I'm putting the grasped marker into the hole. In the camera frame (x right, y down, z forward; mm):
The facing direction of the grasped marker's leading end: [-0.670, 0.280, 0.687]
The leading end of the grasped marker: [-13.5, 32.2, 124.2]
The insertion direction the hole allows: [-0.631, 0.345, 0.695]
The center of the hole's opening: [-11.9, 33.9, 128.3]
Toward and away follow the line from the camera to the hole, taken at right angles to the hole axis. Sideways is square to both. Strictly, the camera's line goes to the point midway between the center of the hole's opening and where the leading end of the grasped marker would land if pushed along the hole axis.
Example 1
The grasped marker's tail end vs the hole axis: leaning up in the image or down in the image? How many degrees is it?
down, 4 deg
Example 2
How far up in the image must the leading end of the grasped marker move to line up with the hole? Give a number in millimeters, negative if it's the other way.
-1.2
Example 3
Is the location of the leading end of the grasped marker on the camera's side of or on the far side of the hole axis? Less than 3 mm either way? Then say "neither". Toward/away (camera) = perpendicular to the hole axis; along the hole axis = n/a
camera's side
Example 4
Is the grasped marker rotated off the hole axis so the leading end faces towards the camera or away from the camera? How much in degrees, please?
towards, 2 deg
